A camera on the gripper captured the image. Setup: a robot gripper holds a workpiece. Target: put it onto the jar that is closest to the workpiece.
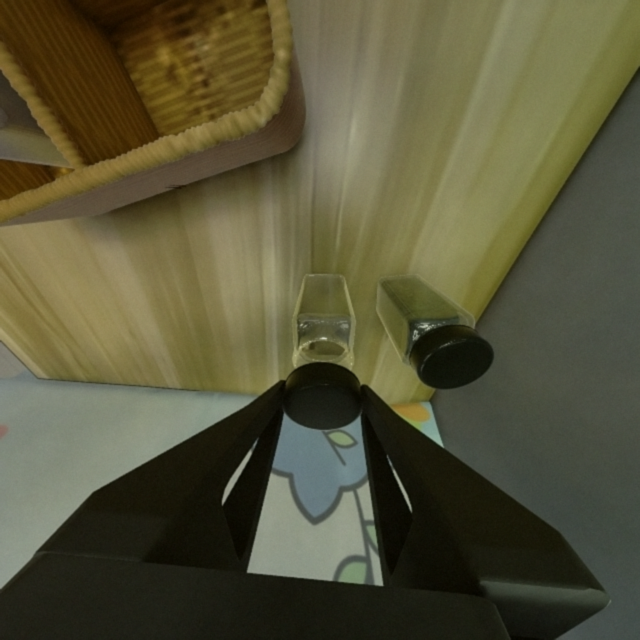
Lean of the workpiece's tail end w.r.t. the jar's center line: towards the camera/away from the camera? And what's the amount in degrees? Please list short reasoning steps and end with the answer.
If it were straight, the workpiece would be seen about 51° from end-on
It's seen about 53° from end-on
Its tail end leans 53 - 51 = 2° away from the camera, so its leading end points towards the camera
Final answer: 2 degrees away

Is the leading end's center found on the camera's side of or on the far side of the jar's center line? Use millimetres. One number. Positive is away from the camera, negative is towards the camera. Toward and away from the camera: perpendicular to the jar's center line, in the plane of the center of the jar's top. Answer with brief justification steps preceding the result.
Leading end at (322, 388), jar at (323, 362)
Gap along the axis ≈ 11.2 mm
Pushed straight on, it lands at (322, 373)
Its miss has a component of 11.5 px away from the camera
Scale that way ≈ 1.17 px/mm
Offset = 11.5 / 1.17 = 9.8 mm
Final answer: 9.8

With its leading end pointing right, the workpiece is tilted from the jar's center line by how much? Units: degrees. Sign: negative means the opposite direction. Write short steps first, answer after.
Leading end at (322, 388)
10 mm back along its center line: (322, 404)
If it were straight, that would be at (322, 404)
The difference has a component of 0.4 px left
At about 1.87 px/mm, that's 0.4 / 1.87 = 0.2 mm
Its tail end leans asin(0.2 / 10) = 1° that way, so its leading end points right
Final answer: 1
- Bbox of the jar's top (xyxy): [291, 337, 354, 383]
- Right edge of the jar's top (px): (354, 362)
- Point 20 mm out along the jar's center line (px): (322, 390)
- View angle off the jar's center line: 44 degrees
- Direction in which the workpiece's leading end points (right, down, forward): [0.04, -0.54, 0.84]
